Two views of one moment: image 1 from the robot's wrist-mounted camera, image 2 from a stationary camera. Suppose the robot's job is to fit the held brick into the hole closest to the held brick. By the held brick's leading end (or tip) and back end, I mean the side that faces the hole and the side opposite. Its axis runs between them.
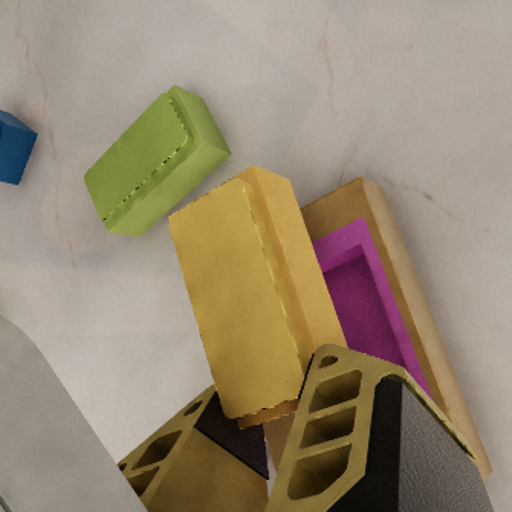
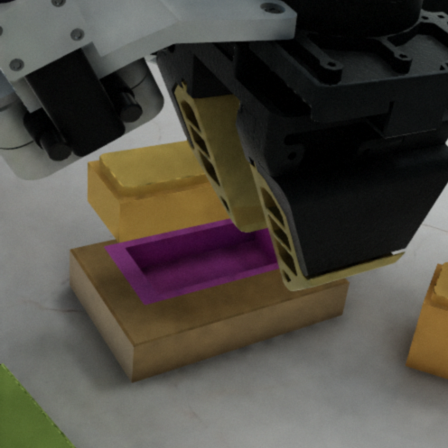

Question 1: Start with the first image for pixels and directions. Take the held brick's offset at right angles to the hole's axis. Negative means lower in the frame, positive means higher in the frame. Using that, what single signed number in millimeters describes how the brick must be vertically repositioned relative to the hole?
-18 mm

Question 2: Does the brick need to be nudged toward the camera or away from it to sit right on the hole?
Toward it

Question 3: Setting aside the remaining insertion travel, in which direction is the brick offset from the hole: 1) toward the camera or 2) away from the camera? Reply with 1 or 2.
2
